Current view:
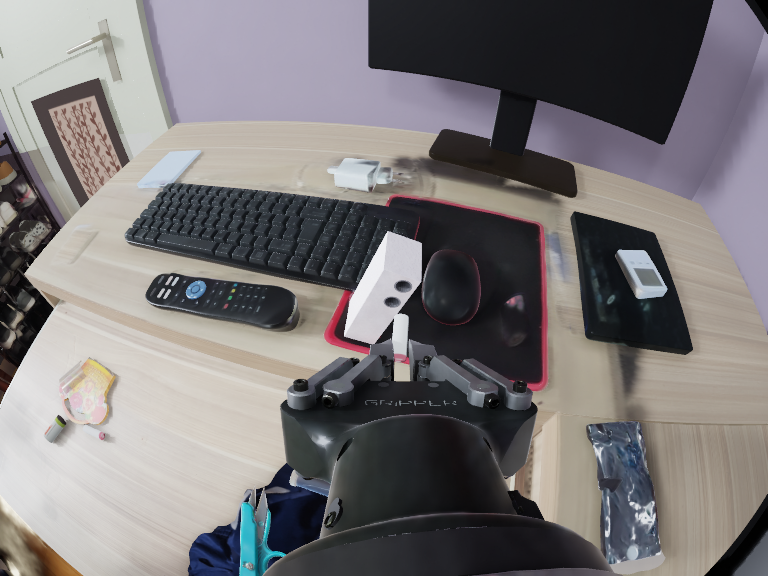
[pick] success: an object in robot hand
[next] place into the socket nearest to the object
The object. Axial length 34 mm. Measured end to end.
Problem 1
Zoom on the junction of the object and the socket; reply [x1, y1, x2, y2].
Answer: [360, 270, 480, 390]
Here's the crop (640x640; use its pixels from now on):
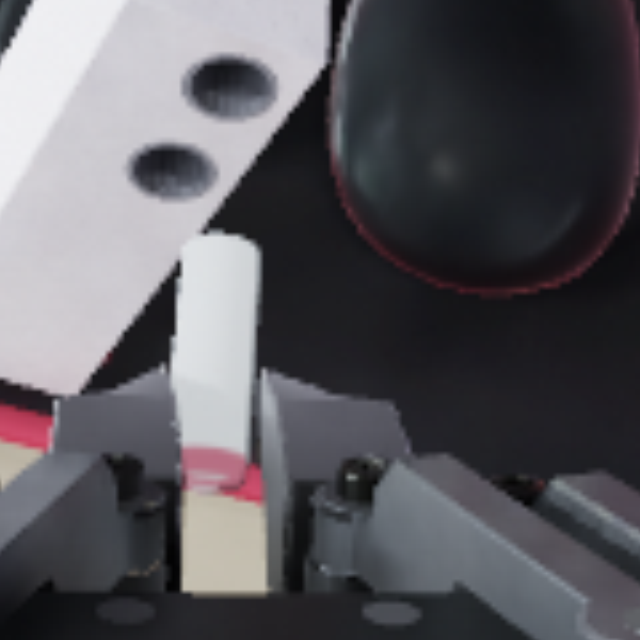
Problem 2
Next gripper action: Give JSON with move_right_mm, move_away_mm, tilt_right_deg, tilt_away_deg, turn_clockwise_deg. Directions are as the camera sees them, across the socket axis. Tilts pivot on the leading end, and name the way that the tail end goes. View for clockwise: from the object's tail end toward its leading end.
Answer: {"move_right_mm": -0.1, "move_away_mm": -0.2, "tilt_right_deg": 1, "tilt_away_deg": -6, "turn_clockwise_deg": 0}
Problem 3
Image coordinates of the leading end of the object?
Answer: (221, 244)
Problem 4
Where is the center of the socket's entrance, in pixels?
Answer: (230, 88)
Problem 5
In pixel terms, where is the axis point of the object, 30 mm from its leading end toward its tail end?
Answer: (205, 462)
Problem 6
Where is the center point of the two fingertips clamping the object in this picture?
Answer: (209, 380)
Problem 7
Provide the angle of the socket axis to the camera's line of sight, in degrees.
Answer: 50 deg
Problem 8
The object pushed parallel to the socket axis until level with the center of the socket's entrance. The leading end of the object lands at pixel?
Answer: (231, 89)
